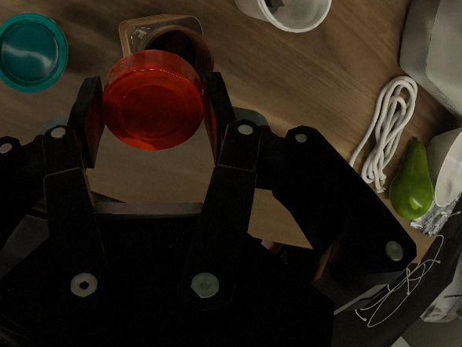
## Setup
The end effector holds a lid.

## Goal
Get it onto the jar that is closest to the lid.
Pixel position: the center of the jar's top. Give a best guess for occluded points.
(178, 64)
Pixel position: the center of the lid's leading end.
(153, 93)
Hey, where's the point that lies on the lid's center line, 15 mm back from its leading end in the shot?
(152, 112)
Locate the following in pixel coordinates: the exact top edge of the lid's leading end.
(152, 48)
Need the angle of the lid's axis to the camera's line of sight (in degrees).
33 deg
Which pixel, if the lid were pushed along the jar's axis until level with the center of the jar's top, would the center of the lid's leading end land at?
(149, 86)
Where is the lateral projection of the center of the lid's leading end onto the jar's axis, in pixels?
(185, 68)
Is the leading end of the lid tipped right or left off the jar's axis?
Right
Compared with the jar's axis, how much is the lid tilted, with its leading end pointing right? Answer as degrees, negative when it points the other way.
10
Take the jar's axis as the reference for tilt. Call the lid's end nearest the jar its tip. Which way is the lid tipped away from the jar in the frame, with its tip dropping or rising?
rising
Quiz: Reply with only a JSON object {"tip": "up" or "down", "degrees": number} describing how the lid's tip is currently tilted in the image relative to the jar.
{"tip": "up", "degrees": 18}
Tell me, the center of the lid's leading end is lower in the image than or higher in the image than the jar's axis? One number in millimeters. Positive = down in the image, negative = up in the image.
10.7
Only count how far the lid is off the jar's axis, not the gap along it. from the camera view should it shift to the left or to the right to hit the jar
to the right
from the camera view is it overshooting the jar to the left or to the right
to the left
